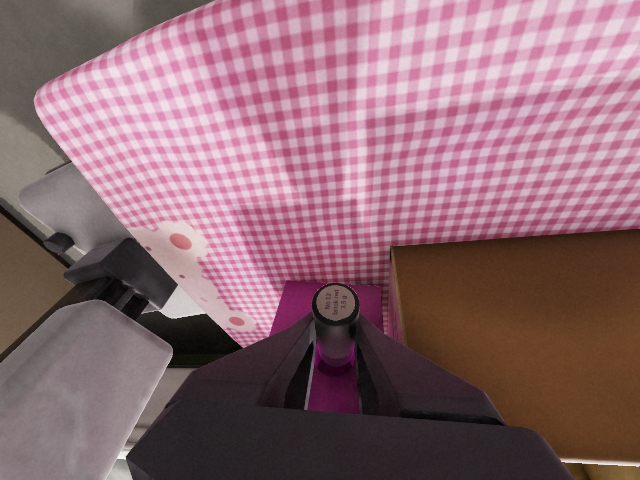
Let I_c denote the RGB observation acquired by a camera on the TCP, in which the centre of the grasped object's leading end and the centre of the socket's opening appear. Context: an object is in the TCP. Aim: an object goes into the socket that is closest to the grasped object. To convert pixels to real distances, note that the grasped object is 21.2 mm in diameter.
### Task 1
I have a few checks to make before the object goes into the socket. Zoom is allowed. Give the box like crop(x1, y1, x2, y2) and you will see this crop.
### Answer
crop(280, 240, 430, 390)
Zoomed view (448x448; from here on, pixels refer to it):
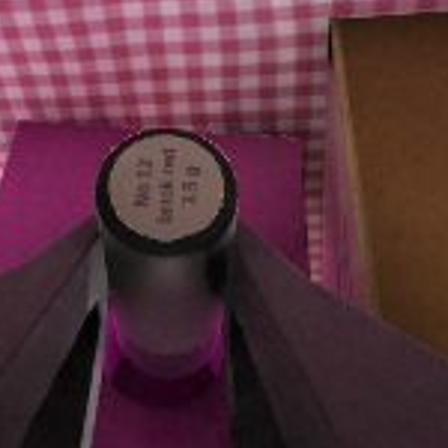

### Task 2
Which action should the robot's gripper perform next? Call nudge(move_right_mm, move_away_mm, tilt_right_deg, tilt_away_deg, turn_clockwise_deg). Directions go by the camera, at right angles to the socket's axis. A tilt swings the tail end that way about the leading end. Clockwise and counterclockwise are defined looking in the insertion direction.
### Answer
nudge(-1.6, 0.2, -1, 6, 0)
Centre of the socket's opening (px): [160, 340]
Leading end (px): [167, 320]
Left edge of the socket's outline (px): [98, 343]
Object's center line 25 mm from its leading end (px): [167, 267]
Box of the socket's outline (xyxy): [98, 281, 224, 408]
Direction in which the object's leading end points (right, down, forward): [0.05, 0.69, 0.72]
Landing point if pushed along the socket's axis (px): [168, 341]
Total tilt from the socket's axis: 6°
